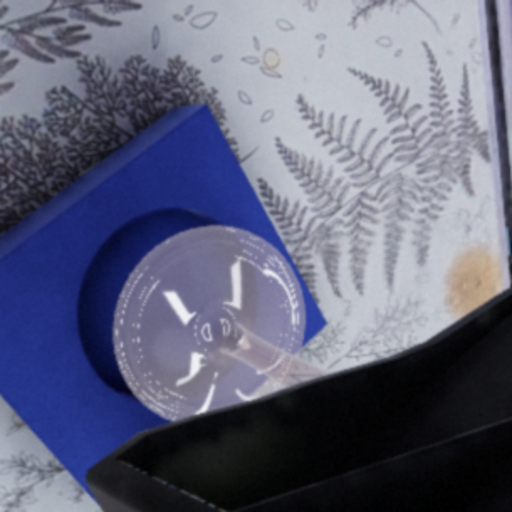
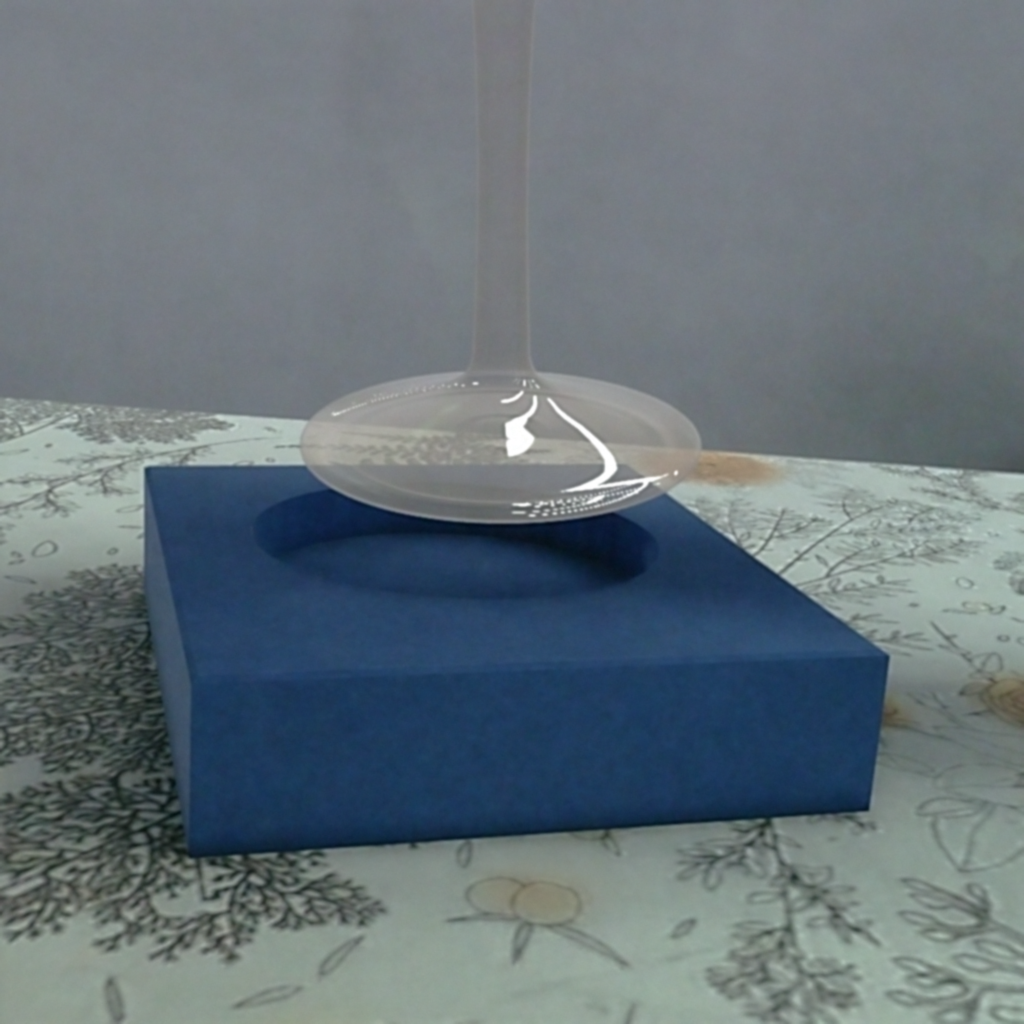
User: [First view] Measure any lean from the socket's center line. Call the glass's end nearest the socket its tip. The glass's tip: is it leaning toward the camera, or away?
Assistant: away
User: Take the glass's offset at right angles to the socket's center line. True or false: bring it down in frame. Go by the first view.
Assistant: False
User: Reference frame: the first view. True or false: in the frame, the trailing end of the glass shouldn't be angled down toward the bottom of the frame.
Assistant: True
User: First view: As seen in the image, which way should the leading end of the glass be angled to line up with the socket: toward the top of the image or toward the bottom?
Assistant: bottom
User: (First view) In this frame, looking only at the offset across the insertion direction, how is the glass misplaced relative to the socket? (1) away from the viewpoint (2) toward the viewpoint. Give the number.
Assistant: 1
